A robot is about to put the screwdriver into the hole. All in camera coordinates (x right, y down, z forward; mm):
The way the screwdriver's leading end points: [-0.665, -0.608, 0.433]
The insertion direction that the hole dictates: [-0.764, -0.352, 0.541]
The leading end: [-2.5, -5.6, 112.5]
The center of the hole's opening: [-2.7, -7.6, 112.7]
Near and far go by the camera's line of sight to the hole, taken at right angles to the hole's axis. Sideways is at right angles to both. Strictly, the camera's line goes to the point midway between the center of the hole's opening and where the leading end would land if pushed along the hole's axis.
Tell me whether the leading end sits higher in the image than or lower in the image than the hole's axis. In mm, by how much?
1.7 mm lower
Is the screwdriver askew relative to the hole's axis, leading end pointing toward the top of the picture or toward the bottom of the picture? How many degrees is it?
16° up
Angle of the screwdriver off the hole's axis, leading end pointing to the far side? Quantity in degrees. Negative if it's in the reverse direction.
-5
